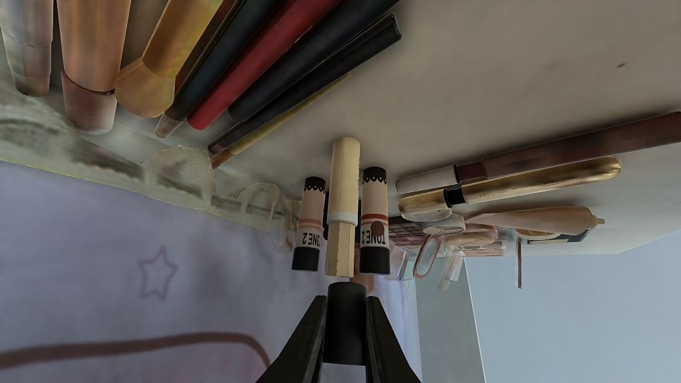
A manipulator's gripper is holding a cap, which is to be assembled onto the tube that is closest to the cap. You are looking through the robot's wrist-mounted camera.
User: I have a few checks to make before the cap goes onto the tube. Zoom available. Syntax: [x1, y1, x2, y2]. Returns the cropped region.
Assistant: [270, 223, 430, 383]
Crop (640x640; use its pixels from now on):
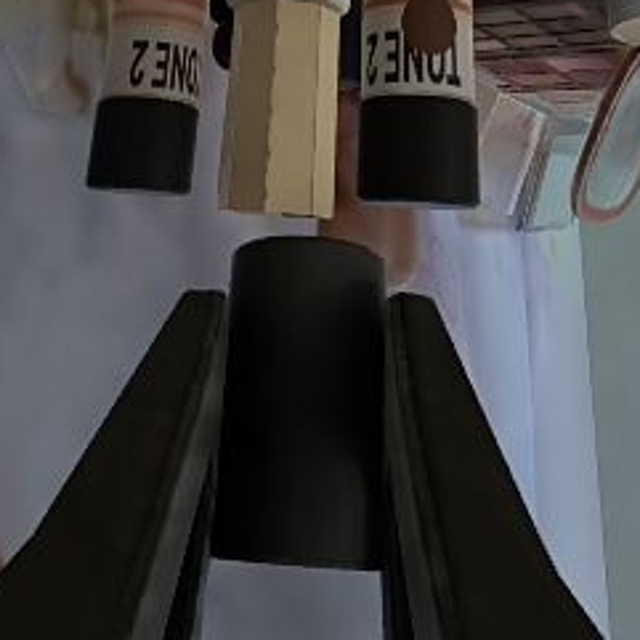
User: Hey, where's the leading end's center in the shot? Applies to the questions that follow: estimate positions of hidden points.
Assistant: [309, 255]
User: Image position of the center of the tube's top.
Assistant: [275, 214]
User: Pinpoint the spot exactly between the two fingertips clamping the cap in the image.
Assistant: [305, 327]
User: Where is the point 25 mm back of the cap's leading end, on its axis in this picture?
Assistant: [299, 514]
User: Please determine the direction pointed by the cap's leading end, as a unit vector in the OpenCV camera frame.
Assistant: [0.06, -0.78, 0.62]
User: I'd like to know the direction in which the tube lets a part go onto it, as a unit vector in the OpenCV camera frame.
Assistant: [0.06, -0.91, 0.41]
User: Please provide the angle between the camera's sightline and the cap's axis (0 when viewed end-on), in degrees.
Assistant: 76 deg
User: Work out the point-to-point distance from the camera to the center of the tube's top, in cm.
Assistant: 11.2 cm
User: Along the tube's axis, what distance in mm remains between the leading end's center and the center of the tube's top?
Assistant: 4.4 mm
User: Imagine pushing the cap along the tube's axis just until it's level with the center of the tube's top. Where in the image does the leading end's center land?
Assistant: [310, 217]
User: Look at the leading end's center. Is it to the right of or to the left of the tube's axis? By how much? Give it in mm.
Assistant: right, 4.4 mm
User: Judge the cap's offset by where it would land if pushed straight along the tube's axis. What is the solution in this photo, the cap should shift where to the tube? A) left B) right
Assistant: A
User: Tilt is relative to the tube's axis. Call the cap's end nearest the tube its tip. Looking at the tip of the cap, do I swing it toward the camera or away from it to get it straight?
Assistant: Toward
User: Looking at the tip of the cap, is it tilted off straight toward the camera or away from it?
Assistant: Away
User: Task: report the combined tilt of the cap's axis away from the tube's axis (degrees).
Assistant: 14 deg
